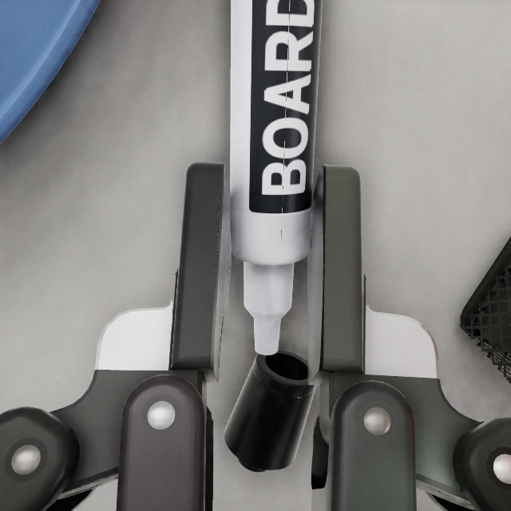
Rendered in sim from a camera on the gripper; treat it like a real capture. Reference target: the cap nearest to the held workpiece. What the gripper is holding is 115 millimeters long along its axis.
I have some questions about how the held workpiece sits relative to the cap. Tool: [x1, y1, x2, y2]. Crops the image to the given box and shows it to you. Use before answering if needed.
[170, 230, 390, 450]
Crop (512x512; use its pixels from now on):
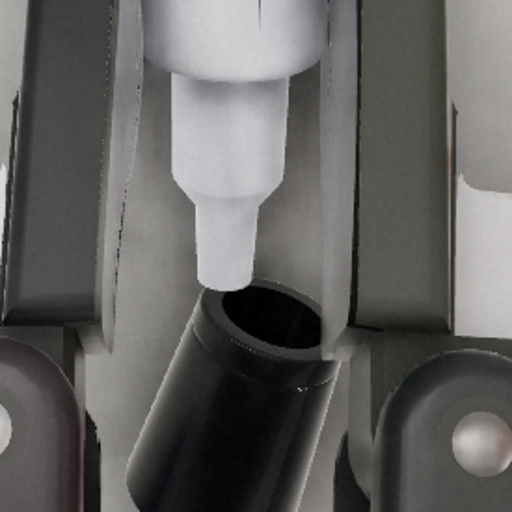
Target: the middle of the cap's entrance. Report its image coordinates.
(274, 316)
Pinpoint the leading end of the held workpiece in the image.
(224, 286)
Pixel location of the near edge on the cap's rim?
(266, 342)
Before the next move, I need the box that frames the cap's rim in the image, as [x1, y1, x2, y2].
[222, 285, 325, 349]
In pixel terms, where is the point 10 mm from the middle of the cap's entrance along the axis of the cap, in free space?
(305, 230)
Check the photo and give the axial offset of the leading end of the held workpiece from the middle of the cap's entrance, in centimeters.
0.3
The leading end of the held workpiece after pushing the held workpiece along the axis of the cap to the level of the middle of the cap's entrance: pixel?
(214, 314)
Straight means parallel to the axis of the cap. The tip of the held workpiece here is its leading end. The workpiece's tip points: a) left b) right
b
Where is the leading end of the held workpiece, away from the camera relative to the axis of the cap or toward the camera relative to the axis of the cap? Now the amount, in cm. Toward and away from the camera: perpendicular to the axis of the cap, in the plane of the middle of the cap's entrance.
0.4 cm toward
